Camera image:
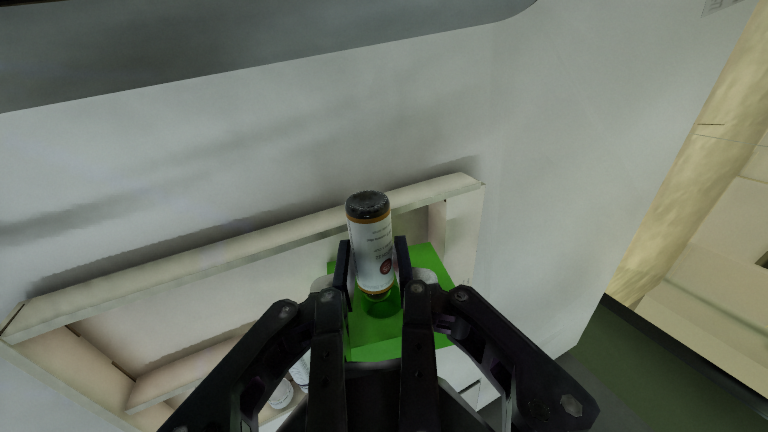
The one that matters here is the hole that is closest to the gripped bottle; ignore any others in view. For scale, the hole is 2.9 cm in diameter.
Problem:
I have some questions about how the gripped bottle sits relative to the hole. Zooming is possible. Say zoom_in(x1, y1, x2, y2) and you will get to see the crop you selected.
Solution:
zoom_in(300, 200, 480, 380)
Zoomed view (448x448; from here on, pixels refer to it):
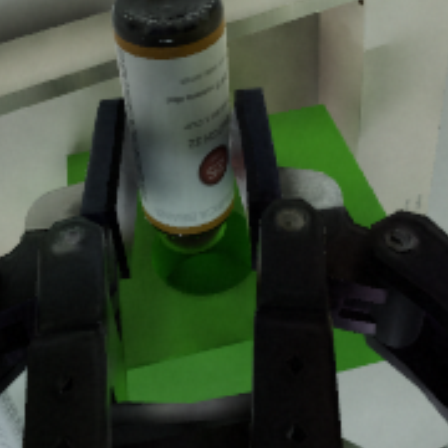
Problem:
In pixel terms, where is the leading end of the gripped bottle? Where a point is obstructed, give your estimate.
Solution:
(191, 225)
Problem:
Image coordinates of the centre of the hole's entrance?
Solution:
(205, 247)
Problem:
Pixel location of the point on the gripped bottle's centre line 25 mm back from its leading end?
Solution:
(184, 156)
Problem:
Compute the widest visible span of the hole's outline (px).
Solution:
109
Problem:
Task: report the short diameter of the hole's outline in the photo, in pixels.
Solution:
89
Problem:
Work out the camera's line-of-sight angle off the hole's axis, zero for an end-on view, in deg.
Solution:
39
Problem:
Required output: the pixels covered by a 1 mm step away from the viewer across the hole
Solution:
3.1
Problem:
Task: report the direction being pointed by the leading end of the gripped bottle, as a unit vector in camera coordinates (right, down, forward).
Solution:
[0.06, 0.83, 0.55]
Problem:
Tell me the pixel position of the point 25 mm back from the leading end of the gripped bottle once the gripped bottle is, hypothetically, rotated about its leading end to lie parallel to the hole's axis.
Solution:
(182, 157)
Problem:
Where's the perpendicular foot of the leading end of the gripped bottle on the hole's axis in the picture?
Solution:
(203, 236)
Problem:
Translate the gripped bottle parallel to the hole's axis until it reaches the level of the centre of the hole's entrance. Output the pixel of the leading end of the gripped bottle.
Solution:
(193, 235)
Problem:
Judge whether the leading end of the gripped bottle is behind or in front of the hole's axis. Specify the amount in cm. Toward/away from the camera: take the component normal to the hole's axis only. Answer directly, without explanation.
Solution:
0.4 cm behind
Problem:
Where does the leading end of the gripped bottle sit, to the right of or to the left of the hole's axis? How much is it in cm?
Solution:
0.3 cm left
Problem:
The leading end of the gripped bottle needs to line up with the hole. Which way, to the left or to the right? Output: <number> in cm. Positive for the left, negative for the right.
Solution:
-0.3
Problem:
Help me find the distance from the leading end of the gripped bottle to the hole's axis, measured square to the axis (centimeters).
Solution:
0.5
